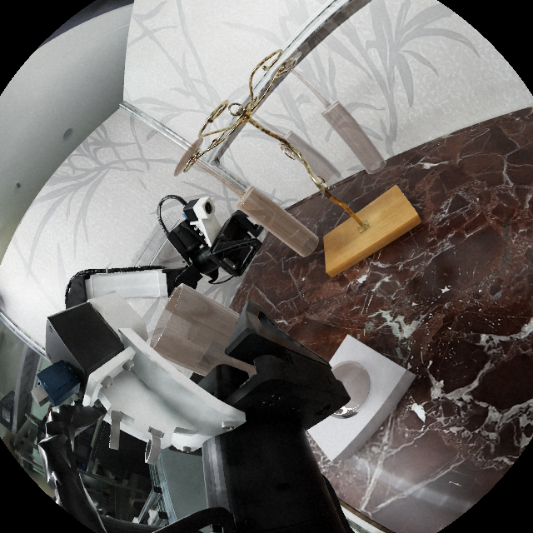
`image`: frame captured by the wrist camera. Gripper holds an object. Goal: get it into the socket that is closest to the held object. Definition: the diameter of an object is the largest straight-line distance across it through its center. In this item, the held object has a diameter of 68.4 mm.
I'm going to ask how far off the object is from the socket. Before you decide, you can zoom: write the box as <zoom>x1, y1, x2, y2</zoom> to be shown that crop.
<zoom>120, 203, 450, 533</zoom>
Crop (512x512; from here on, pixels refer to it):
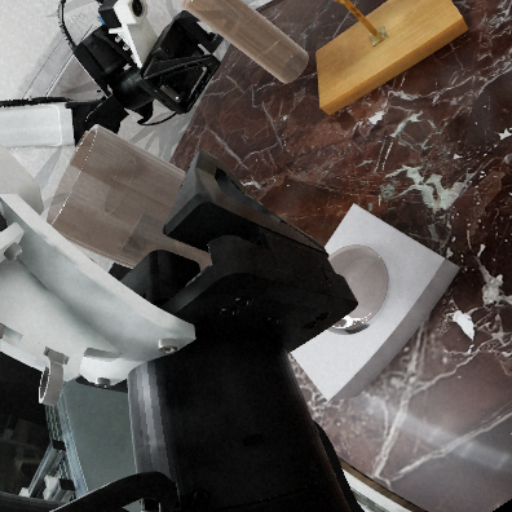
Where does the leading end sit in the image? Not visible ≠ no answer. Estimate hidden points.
[348, 287]
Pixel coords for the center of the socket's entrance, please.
[349, 291]
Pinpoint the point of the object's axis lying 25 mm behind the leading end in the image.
[330, 282]
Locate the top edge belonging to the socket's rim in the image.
[363, 248]
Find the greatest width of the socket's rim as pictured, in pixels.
90
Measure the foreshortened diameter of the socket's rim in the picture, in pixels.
73
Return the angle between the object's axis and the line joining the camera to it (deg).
33
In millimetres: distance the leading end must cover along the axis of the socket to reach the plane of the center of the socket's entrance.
10 mm
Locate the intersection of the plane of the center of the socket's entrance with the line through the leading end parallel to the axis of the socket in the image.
[355, 288]
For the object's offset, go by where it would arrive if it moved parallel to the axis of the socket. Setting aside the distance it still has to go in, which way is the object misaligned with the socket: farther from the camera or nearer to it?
Nearer
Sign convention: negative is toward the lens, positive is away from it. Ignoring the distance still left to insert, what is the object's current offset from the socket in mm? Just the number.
-5
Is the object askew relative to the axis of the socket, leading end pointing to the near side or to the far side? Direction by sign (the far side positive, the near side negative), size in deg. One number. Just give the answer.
1
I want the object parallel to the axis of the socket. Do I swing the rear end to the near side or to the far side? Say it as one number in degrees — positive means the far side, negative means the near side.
1
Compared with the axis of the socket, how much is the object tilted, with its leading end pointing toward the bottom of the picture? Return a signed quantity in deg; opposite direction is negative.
-1
